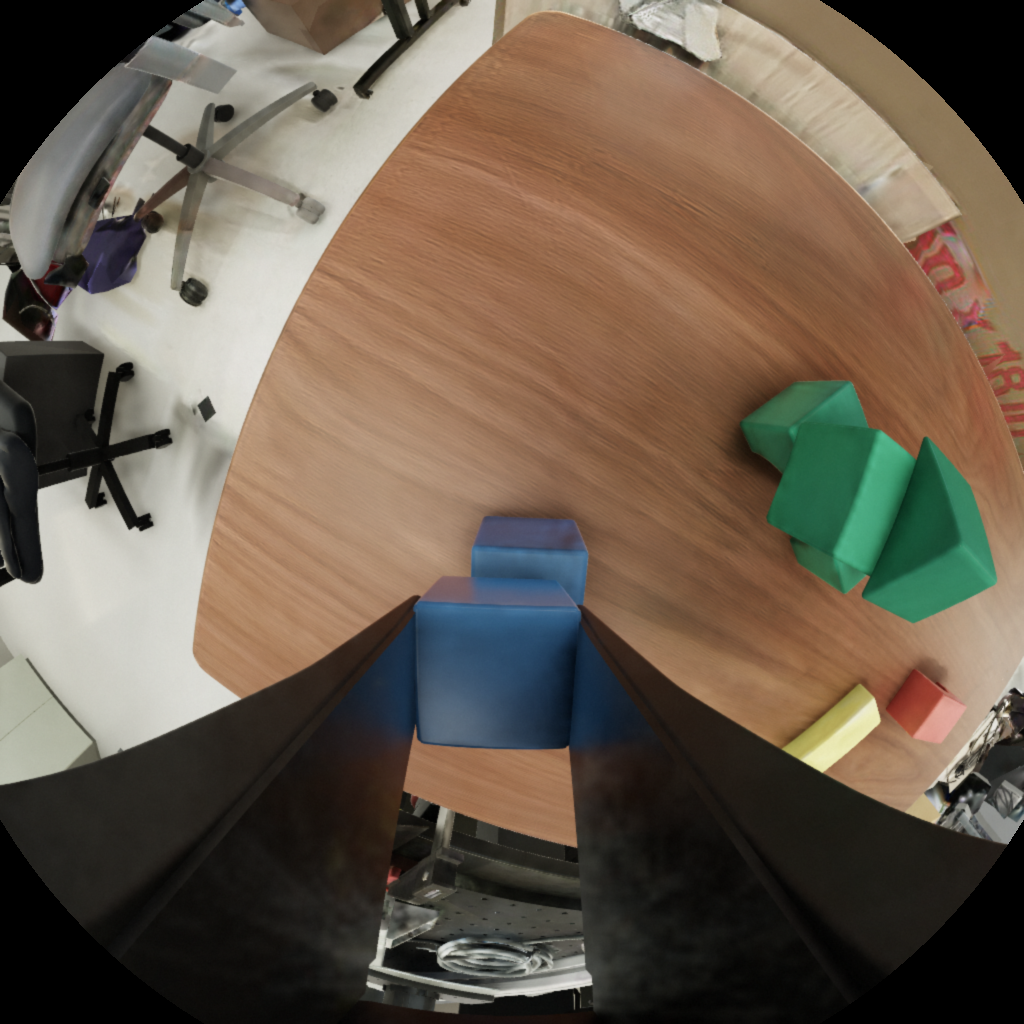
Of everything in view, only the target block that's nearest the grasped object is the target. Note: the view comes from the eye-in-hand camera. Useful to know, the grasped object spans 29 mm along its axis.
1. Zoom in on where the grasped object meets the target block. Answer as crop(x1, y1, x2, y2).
crop(220, 260, 730, 770)
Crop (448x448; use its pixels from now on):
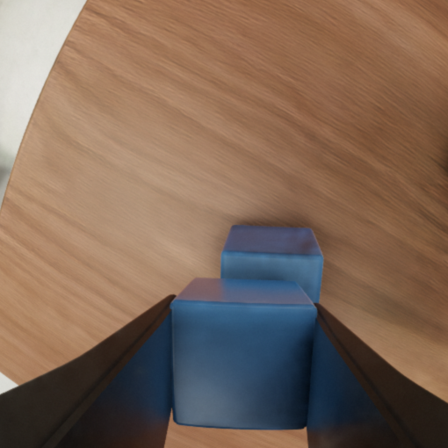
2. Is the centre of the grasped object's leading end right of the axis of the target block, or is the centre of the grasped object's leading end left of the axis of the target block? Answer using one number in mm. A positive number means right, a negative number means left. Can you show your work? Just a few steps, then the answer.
Leading end at (243, 329), target block at (267, 346)
Gap along the axis ≈ 6.4 mm
Pushed straight on, it lands at (244, 317)
Its miss has a component of 24.0 px left
Scale that way ≈ 3.38 px/mm
Offset = 24.0 / 3.38 = 7.1 mm
So: -7.1
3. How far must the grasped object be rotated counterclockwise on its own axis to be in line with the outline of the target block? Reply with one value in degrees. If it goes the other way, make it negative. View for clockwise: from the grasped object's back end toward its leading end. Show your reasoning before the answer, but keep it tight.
Across its leading end, its midline runs from (191, 326) to (295, 330)
Matched to the target block, that would run from (191, 326) to (295, 330)
So it's rolled about 0°
So: 0
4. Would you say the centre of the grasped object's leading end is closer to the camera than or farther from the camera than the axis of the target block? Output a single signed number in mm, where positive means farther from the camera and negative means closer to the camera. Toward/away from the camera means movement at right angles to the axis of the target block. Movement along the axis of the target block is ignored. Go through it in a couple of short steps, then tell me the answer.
Leading end at (243, 329), target block at (267, 346)
Gap along the axis ≈ 6.4 mm
Pushed straight on, it lands at (244, 317)
Its miss has a component of 27.7 px closer to the camera
Scale that way ≈ 2.81 px/mm
Offset = 27.7 / 2.81 = 9.9 mm
So: -9.9
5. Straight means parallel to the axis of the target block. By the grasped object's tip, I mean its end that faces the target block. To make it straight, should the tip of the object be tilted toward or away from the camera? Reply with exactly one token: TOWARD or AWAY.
TOWARD
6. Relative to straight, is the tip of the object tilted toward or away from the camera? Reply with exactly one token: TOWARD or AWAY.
AWAY
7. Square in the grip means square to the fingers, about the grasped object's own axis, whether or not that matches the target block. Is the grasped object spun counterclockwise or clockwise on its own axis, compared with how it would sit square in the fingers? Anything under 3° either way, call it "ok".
ok
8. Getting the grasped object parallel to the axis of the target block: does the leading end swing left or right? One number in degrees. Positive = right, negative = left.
+2
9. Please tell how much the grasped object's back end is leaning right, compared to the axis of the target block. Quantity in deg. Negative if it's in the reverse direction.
+2
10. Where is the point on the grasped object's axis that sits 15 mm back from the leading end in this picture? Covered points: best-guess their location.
(242, 348)
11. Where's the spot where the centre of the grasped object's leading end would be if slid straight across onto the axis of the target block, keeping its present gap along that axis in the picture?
(266, 359)
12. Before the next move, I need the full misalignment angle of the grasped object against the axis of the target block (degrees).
15
